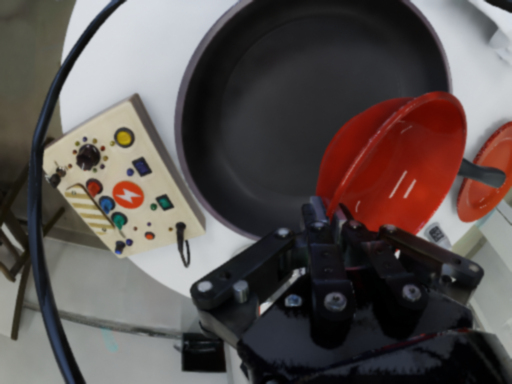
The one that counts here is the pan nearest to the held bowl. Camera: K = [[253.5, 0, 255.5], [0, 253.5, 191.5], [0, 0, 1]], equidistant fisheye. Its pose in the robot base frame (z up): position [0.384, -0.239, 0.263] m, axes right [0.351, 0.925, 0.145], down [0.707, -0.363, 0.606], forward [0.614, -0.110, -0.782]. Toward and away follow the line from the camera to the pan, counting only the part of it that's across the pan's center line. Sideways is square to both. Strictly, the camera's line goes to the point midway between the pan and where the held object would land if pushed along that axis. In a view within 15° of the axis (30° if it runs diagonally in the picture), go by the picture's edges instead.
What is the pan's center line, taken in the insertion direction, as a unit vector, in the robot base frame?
[0.00, 0.00, -1.00]

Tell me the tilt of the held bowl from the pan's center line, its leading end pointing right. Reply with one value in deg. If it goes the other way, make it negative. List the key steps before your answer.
Leading end at (363, 160)
50 mm back along its center line: (404, 192)
If it were straight, that would be at (393, 195)
The difference has a component of 10.2 px right
At about 1.31 px/mm, that's 10.2 / 1.31 = 7.8 mm
Its rear end leans asin(7.8 / 50) = 9° that way, so its leading end points left
=> -9

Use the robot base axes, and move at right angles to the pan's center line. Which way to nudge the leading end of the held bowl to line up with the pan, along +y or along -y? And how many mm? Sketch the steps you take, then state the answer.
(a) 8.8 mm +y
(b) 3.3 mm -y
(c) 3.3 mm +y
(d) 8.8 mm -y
Move right ≈ -1.7 mm, along [-0.46, 0.89, 0.00]
Move farther from the camera ≈ -3.9 mm, along [0.89, 0.46, 0.00]
y: -1.7 × 0.89 + -3.9 × 0.46 = -3.3 mm
=> b

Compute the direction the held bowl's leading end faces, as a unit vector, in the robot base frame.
[-0.07, -0.21, -0.97]

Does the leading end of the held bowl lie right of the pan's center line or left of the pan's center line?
right

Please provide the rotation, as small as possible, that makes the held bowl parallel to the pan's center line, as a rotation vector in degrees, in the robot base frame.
[12, -4, 0]
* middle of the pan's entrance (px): (341, 139)
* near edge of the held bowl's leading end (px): (338, 130)
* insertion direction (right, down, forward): [-0.15, -0.61, 0.78]
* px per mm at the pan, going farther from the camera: 0.8
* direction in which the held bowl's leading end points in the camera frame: [-0.37, -0.56, 0.74]
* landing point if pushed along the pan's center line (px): (345, 140)
